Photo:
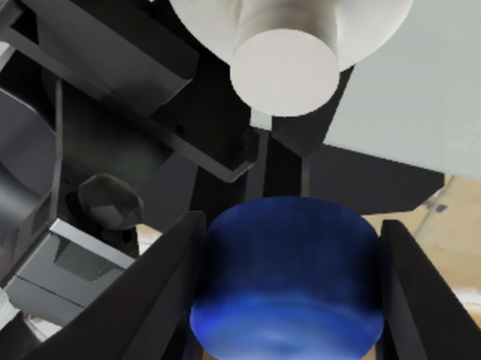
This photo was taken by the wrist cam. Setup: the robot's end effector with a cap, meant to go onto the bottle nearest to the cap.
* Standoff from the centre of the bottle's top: 45 mm
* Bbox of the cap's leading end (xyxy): [205, 195, 379, 287]
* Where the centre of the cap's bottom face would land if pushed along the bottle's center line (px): (300, 79)
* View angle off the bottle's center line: 36.8°
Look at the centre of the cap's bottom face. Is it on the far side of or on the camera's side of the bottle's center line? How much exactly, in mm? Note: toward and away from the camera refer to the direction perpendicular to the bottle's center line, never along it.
1 mm to the far side
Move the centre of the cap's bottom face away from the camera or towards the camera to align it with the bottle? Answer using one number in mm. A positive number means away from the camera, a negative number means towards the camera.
-1
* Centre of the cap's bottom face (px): (293, 245)
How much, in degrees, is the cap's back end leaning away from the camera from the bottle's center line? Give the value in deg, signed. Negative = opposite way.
8.9
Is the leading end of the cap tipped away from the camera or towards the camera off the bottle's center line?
Towards
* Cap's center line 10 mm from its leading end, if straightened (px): (291, 300)
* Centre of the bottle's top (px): (285, 74)
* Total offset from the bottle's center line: 3 mm
